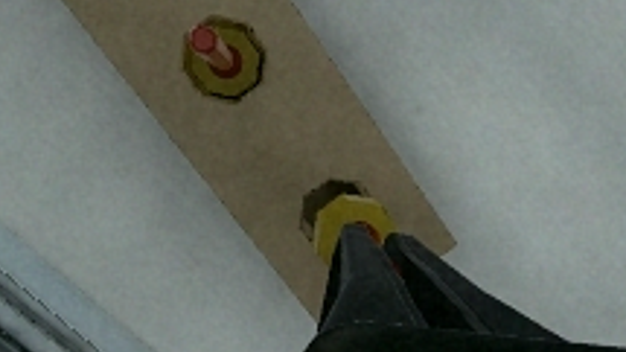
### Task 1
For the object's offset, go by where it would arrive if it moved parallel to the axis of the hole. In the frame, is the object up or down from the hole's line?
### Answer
It's up from the line in the frame.
